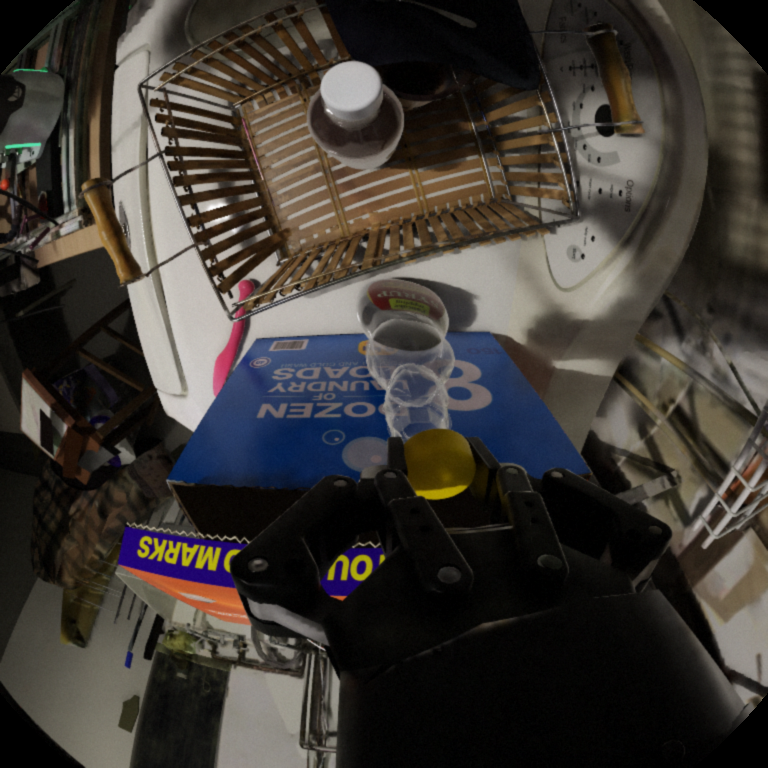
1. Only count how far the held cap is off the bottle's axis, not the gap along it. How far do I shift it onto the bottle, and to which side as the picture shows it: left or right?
6.5 mm to the left

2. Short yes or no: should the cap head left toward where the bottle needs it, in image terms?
Yes

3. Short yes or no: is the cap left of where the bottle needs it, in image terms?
No
